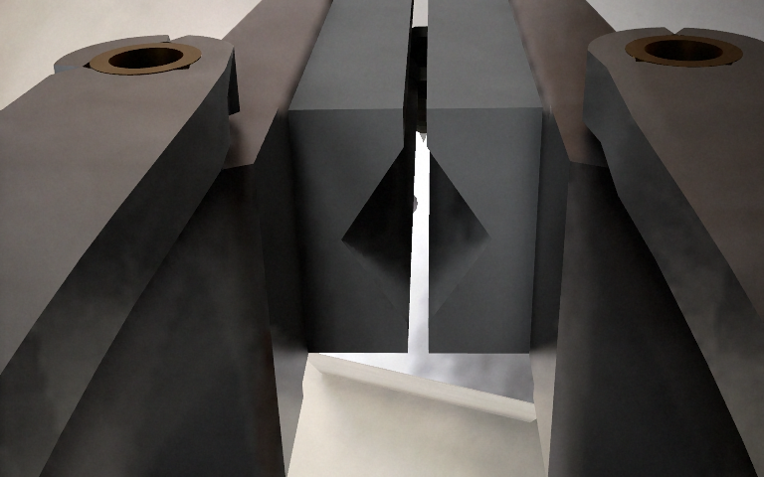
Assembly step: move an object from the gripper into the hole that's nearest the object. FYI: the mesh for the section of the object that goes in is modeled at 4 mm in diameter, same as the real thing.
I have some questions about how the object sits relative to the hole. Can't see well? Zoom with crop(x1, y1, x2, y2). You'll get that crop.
crop(350, 0, 570, 220)
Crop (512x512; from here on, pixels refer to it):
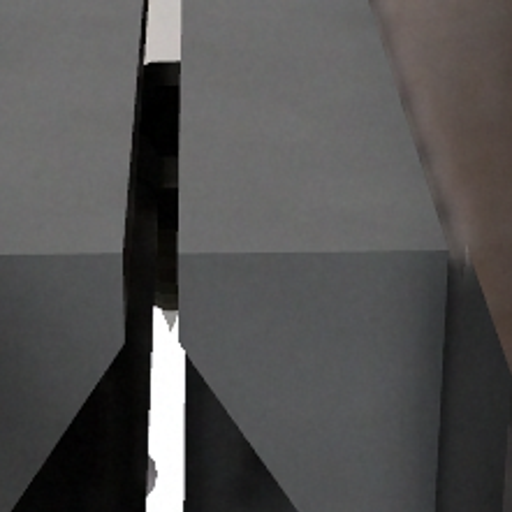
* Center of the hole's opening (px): (124, 474)
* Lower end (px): (170, 334)
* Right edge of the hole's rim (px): (157, 472)
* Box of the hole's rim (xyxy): [90, 443, 157, 505]
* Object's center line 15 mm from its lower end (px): (169, 226)
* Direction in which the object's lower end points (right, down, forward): [0.05, 0.32, 0.95]
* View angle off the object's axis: 24.5°
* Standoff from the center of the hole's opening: 29.6 mm
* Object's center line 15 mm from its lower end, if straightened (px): (169, 241)
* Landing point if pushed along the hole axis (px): (173, 469)

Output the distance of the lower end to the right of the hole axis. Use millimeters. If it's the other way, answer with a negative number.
3.9

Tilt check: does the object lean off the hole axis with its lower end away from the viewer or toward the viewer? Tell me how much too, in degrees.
Toward, 3.7°

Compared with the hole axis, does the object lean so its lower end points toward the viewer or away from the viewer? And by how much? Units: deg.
Toward, 3.7°

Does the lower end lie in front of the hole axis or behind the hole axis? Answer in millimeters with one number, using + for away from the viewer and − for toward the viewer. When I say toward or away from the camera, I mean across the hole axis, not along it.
0.2

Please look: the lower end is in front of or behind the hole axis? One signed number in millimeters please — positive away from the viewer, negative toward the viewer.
0.2
